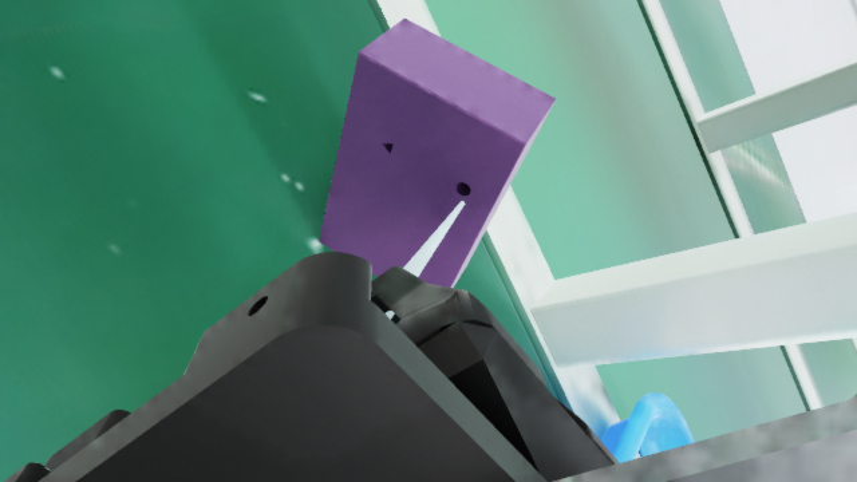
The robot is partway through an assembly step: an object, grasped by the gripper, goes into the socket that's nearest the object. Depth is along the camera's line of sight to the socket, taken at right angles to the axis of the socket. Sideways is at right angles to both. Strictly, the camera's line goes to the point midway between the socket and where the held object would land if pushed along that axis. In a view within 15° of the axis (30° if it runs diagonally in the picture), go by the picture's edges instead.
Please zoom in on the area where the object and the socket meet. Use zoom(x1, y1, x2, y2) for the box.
zoom(360, 120, 520, 280)
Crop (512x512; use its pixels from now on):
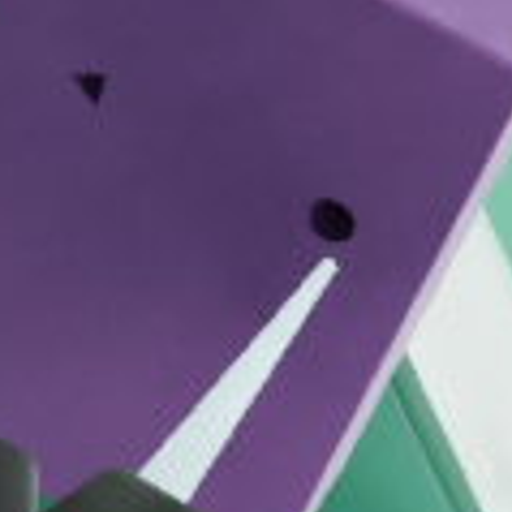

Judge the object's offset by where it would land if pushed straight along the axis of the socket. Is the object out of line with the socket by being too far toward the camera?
Yes

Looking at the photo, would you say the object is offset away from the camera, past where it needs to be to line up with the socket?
No

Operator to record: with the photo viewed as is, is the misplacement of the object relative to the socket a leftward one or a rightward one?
Rightward

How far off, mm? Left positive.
-2.4 mm

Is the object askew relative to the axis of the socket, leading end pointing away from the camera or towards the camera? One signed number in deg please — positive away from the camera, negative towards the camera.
-16

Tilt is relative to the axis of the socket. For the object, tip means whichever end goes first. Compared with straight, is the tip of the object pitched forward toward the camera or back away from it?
The tip is pitched forward toward the camera.

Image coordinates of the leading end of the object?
(330, 264)

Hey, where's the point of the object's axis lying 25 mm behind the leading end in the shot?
(186, 456)

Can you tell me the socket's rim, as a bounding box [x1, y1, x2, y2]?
[307, 199, 355, 242]

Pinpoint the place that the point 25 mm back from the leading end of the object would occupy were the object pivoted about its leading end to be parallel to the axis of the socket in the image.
(215, 425)

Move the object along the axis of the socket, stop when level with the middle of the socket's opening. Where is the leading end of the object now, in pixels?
(371, 206)

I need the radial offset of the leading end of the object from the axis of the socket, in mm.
5.2 mm
